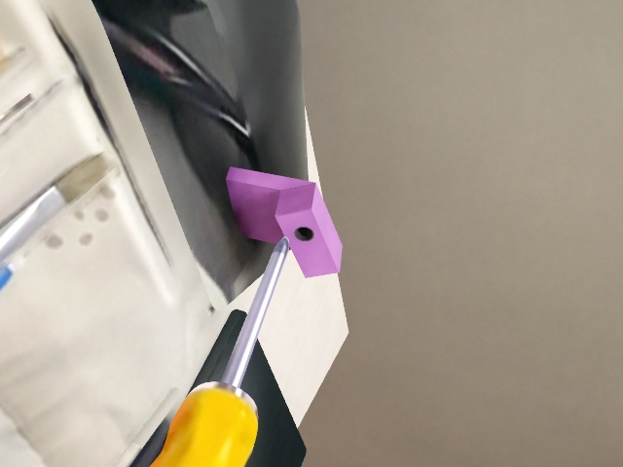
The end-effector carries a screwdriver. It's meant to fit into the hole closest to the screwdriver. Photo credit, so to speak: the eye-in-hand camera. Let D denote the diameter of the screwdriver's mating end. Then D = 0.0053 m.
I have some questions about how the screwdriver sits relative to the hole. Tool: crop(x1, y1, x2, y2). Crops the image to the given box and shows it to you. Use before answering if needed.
crop(220, 210, 320, 310)
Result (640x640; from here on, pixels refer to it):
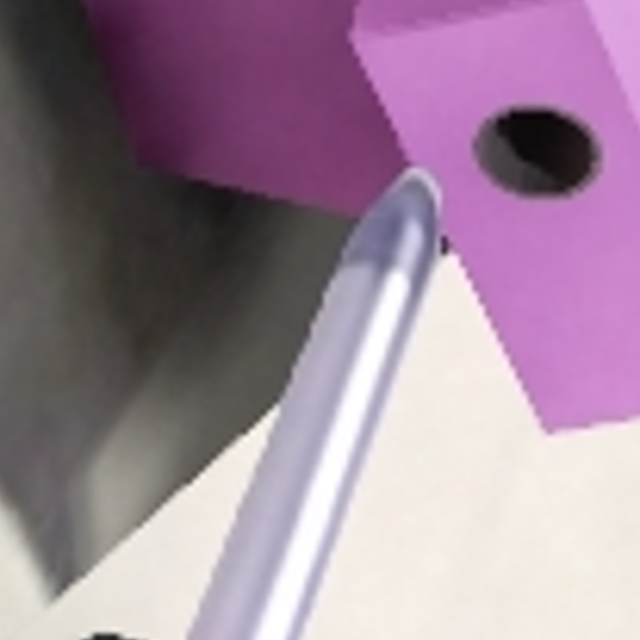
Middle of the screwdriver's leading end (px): (420,183)
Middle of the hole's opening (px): (538,152)
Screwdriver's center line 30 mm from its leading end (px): (301,489)
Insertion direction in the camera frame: [0.11, -0.66, 0.74]
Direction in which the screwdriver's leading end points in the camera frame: [0.17, -0.52, 0.83]
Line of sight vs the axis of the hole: 42 deg
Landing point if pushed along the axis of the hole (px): (424,164)
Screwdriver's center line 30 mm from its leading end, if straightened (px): (343,563)
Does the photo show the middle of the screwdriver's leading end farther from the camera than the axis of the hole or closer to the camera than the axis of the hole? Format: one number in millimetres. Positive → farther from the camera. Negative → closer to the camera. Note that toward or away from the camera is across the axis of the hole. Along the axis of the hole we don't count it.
+2.6
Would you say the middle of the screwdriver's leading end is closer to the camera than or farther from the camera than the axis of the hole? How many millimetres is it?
Farther, 2.6 mm
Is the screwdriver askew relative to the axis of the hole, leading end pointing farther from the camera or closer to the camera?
Farther
